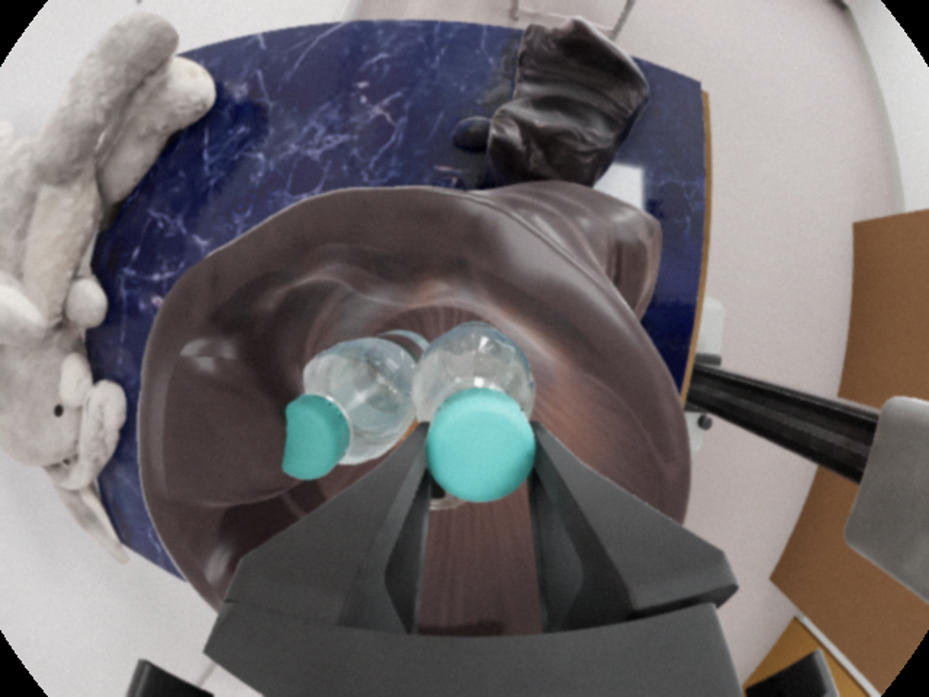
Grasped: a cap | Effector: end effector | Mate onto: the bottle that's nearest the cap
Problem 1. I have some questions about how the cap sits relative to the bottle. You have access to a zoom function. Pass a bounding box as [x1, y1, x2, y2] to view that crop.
[360, 300, 580, 520]
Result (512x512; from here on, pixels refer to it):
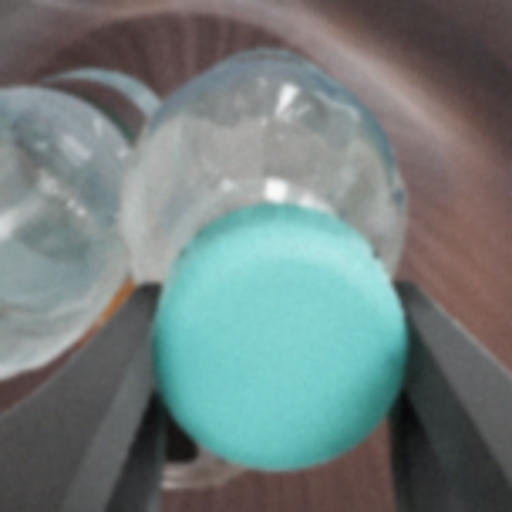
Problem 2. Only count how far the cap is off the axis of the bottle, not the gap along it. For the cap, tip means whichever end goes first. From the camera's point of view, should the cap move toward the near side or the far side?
Toward the far side.
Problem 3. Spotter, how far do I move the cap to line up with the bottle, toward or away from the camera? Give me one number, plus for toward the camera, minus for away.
-1.9 mm
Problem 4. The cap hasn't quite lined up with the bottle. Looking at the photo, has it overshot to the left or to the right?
It has overshot to the right.
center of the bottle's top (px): (260, 275)
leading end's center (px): (277, 317)
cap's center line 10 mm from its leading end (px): (279, 342)
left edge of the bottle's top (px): (162, 274)
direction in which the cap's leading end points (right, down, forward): [0.01, -0.08, 1.00]
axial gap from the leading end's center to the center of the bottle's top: 26.9 mm
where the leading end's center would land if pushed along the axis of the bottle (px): (275, 264)
